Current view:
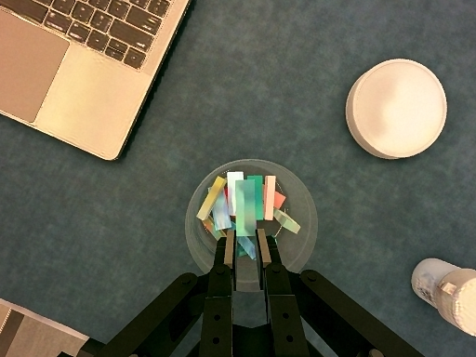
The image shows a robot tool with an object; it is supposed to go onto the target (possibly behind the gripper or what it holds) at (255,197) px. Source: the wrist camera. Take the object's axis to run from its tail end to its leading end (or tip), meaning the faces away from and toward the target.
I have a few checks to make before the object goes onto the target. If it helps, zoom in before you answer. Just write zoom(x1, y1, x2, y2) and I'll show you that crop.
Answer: zoom(180, 140, 280, 240)
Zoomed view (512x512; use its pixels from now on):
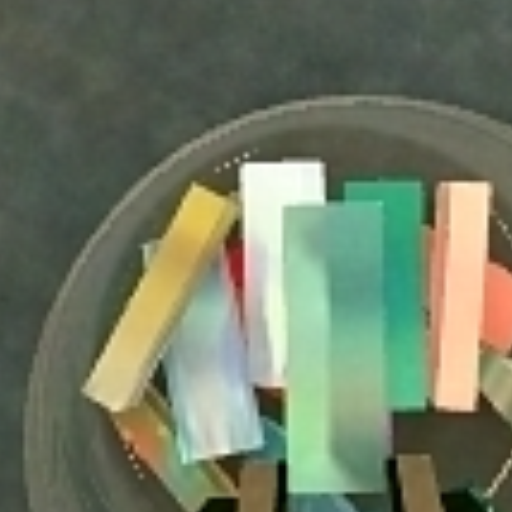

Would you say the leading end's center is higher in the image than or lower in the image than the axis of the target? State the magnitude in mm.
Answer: 3.5 mm lower

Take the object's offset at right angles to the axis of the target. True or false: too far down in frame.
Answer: True

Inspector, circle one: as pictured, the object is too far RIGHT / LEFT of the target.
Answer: Left

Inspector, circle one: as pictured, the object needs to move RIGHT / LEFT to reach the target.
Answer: Right

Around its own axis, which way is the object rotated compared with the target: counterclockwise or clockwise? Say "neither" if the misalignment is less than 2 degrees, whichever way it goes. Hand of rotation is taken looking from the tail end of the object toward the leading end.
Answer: neither

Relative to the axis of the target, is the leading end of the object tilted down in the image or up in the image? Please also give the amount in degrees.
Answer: Hard to tell from this view: probably between 19 degrees up and 9 degrees down. I'd look again from closer, or from another side.

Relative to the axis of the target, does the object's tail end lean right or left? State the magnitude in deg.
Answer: Unclear from this view: somewhere between 17 degrees left and 12 degrees right. I'd look again from closer, or from another side.

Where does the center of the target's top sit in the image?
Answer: [385, 296]

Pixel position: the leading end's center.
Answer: [332, 342]

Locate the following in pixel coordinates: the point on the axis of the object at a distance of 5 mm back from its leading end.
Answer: [335, 345]

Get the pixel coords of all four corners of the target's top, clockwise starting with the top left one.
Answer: [342, 181], [423, 179], [428, 410], [348, 412]

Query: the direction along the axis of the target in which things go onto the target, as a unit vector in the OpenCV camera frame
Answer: [-0.05, -0.01, 1.00]

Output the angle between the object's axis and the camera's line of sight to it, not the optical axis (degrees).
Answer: 7

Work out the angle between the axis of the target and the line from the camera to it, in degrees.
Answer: 10

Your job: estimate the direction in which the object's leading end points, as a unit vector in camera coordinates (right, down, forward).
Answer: [-0.03, 0.03, 1.00]

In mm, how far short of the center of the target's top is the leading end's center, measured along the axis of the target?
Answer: Unclear when looking along the axis: probably 27 to 48 mm. A look from the side would settle it.

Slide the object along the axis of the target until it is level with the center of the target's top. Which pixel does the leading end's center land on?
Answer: [317, 315]
